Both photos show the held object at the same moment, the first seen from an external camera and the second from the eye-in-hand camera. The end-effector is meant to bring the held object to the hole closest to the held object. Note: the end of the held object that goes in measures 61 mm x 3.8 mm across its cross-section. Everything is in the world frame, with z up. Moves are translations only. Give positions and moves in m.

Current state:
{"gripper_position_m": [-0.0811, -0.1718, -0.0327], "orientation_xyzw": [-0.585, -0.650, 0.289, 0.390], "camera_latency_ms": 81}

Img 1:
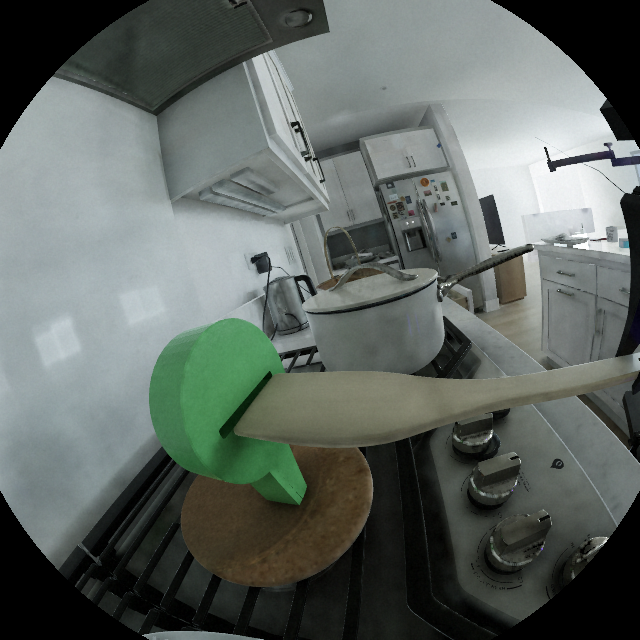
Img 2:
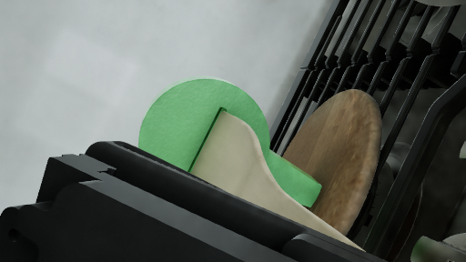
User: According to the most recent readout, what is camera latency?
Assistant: 81 ms
